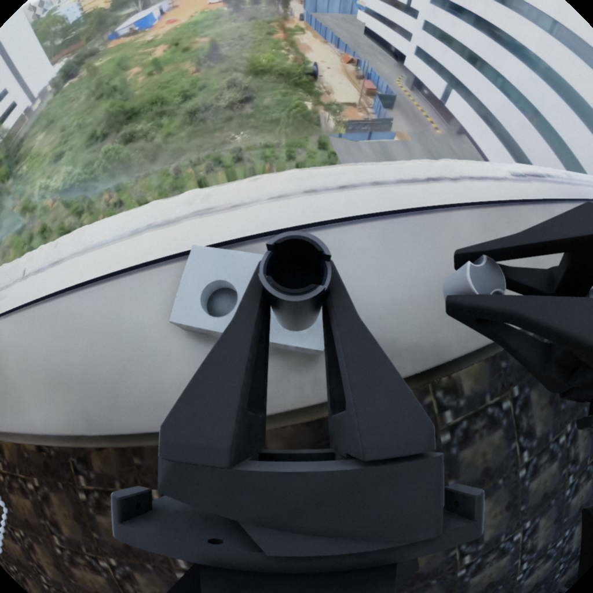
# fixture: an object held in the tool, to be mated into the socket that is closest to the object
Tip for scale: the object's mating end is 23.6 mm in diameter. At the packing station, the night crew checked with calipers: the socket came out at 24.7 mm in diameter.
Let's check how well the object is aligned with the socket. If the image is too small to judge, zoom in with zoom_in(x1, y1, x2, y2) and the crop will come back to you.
zoom_in(190, 200, 350, 360)
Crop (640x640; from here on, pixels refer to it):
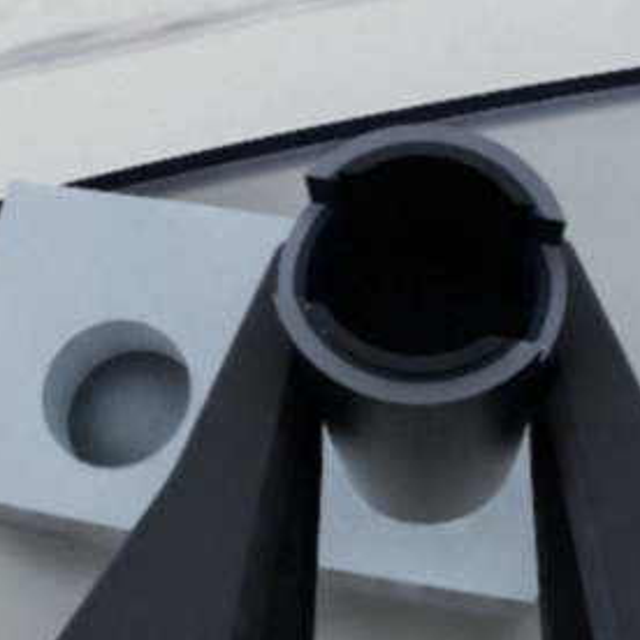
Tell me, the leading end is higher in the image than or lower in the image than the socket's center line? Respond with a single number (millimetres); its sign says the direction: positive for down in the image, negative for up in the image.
5
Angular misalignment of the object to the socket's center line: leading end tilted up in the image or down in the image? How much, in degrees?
Up, 2°
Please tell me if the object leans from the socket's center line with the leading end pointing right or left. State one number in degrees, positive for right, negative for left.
1
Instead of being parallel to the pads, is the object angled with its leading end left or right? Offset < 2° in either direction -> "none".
none
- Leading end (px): [427, 435]
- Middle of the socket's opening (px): [423, 445]
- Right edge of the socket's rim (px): [504, 446]
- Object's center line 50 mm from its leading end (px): [422, 303]
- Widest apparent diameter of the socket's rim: 162 px
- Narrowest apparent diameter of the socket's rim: 155 px
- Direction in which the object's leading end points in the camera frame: [0.01, 0.27, 0.96]
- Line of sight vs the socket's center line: 15°
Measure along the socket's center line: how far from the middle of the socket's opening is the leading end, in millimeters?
Unclear from nearly end-on: roughly 10 to 27 mm. A side view would help.
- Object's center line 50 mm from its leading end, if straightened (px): [437, 283]
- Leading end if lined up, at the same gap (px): [425, 398]
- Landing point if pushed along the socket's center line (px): [425, 478]
